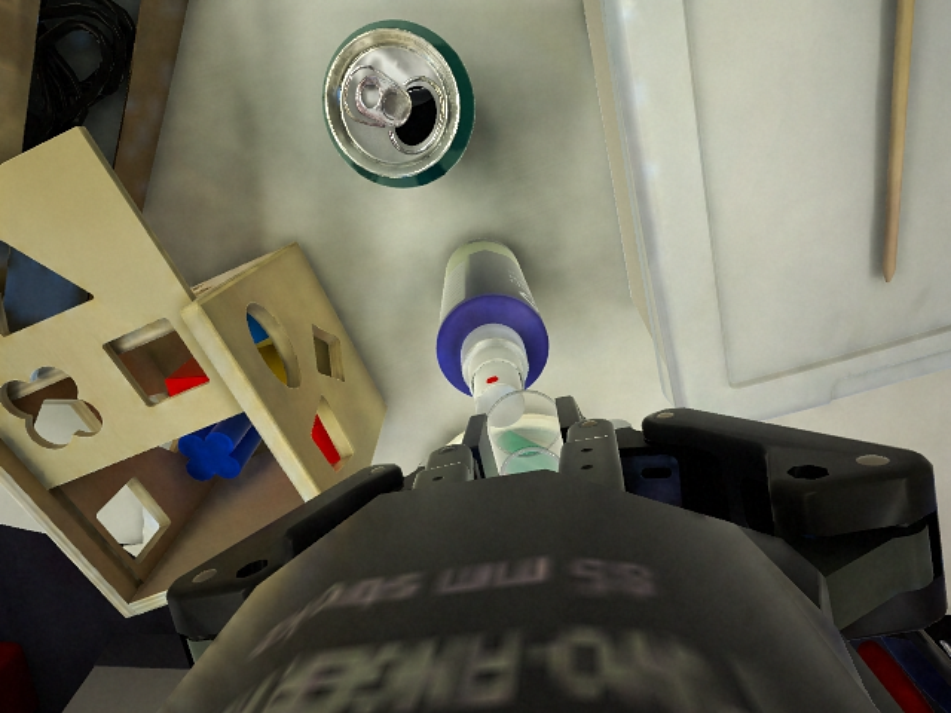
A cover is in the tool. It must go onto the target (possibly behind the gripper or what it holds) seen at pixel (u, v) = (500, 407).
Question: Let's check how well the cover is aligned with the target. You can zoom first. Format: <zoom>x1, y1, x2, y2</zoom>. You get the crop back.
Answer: <zoom>430, 350, 600, 520</zoom>
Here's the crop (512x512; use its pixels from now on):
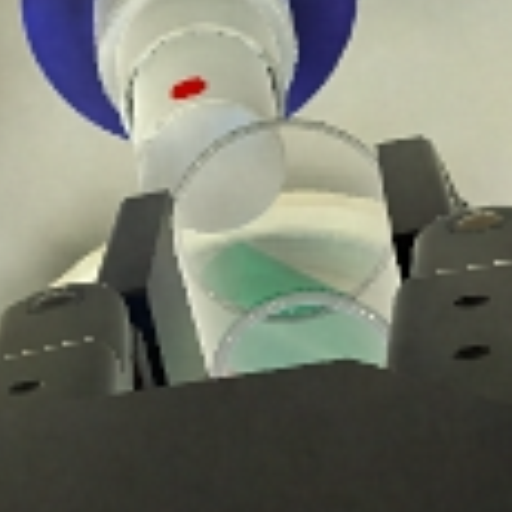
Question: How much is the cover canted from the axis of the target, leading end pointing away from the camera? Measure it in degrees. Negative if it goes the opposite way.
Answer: 1.8
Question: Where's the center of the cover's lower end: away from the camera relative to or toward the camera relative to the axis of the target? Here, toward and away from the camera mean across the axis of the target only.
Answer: away
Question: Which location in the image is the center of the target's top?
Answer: [212, 170]
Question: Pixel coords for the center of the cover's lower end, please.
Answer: [284, 220]
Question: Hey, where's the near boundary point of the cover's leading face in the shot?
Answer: [268, 118]
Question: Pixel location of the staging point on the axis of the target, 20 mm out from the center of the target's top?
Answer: [224, 262]
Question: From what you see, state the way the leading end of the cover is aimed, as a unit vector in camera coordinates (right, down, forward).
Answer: [0.01, -0.36, 0.93]
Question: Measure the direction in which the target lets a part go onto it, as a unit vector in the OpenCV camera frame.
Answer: [-0.02, -0.39, 0.92]
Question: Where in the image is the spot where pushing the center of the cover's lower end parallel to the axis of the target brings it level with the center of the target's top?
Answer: [278, 191]
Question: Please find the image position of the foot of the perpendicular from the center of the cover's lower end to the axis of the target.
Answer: [216, 199]
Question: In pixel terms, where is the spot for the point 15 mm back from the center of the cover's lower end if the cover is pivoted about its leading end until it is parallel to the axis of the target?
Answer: [299, 293]
